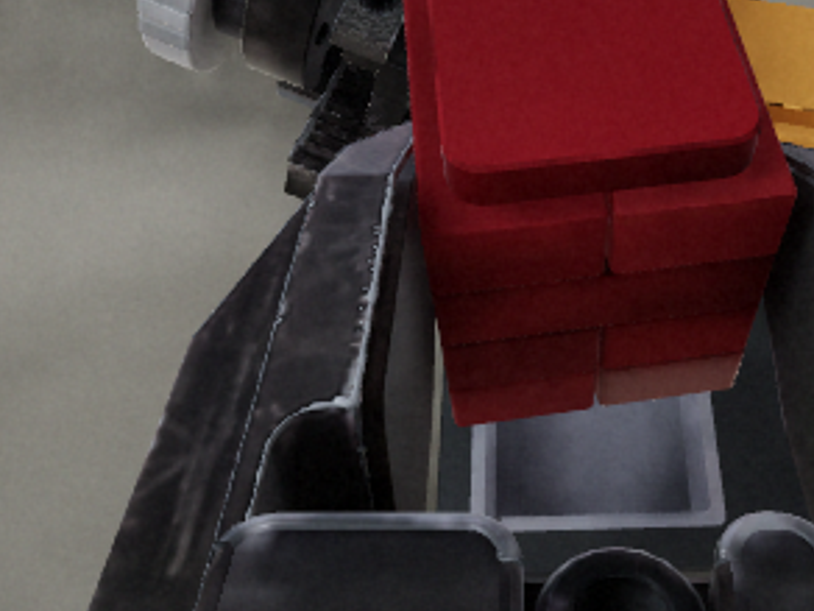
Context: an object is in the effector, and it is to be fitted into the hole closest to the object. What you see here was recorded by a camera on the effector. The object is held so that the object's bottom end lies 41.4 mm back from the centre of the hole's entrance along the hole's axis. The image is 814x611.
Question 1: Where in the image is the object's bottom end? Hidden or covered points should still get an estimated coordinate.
[574, 287]
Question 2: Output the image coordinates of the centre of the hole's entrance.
[592, 407]
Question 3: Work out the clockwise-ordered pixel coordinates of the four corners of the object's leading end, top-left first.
[434, 199], [673, 170], [735, 389], [454, 429]
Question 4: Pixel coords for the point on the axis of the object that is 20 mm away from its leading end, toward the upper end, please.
[578, 192]
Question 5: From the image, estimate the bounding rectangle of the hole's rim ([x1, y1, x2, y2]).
[484, 310, 711, 518]
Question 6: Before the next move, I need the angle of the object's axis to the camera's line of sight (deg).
30
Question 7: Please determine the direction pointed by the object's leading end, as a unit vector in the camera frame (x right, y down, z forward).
[0.00, 0.63, 0.78]
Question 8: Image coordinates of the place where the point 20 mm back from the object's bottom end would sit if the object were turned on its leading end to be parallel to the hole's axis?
[574, 192]
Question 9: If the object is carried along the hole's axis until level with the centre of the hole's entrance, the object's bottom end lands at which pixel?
[574, 423]
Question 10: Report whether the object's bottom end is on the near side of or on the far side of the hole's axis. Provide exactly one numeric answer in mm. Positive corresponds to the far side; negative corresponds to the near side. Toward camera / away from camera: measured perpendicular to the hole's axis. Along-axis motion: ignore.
-2.6
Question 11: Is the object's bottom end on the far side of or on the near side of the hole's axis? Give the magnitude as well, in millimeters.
2.6 mm to the near side
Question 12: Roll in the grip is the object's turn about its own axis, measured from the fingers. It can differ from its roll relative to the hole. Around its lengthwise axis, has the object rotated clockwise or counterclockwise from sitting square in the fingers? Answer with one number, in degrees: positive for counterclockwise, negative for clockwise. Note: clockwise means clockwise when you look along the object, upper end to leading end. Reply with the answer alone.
+8
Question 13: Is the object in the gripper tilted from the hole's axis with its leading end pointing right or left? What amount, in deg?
1° left
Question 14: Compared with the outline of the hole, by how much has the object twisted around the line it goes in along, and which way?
Anticlockwise, 7°.
